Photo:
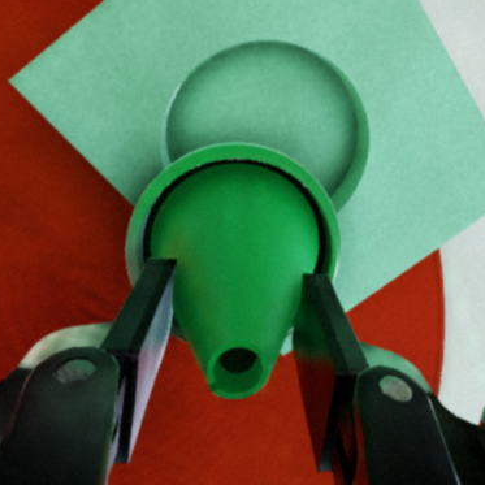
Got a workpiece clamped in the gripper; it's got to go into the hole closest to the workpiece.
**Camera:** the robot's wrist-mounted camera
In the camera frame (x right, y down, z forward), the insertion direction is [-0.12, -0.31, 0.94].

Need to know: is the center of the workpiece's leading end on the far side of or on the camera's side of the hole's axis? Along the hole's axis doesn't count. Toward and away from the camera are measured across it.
Far side
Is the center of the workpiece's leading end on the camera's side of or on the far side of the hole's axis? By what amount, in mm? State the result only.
29.0 mm to the far side
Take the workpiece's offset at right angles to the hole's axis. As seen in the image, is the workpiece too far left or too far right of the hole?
Too far left
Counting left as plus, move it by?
-15.8 mm
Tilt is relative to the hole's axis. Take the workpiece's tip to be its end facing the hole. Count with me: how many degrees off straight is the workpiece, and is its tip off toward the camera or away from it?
10 degrees, away from the camera.
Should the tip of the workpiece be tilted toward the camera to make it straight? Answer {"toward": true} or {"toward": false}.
{"toward": true}
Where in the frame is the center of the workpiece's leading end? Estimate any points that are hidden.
[236, 242]
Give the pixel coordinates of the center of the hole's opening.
[268, 149]
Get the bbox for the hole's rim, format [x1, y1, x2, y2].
[160, 40, 369, 242]
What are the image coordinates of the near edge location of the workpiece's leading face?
[220, 143]
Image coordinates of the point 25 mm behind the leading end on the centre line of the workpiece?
[236, 271]
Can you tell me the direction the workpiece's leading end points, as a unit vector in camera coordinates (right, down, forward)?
[-0.11, -0.13, 0.99]
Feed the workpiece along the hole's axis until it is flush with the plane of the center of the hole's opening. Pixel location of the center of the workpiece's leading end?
[236, 230]
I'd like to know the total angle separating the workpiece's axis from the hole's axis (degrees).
10
